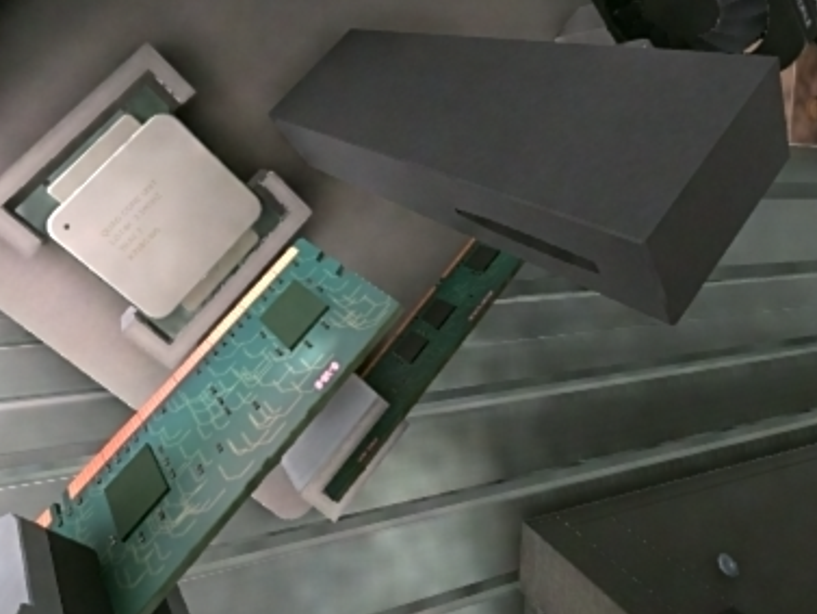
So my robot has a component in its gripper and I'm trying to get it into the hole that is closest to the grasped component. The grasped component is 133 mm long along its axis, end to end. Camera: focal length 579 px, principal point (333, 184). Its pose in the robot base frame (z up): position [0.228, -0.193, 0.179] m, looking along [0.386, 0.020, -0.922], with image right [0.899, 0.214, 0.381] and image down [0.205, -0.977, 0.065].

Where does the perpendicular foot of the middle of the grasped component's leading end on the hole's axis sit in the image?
(431, 347)
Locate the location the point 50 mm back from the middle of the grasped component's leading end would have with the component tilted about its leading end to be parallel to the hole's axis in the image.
(134, 514)
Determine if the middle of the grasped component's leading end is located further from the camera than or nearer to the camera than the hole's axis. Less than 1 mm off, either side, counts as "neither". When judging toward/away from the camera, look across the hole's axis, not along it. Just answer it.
Nearer
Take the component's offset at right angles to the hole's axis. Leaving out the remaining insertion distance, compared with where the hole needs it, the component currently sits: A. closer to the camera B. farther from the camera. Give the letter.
A
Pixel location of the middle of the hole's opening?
(519, 237)
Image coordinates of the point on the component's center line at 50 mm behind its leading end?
(132, 511)
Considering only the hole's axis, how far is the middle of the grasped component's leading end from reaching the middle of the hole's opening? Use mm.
26.2 mm
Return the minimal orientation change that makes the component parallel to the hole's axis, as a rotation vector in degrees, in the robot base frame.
[0, 0, 1]
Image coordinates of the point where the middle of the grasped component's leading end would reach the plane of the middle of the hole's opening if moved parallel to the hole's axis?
(440, 160)
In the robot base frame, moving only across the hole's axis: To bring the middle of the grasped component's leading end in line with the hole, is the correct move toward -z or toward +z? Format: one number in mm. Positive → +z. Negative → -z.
4.9
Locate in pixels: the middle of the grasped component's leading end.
(346, 268)
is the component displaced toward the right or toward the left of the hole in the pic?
toward the left
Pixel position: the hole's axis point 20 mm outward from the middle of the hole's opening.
(453, 320)
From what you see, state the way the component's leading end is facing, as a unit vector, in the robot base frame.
[0.53, 0.84, 0.01]
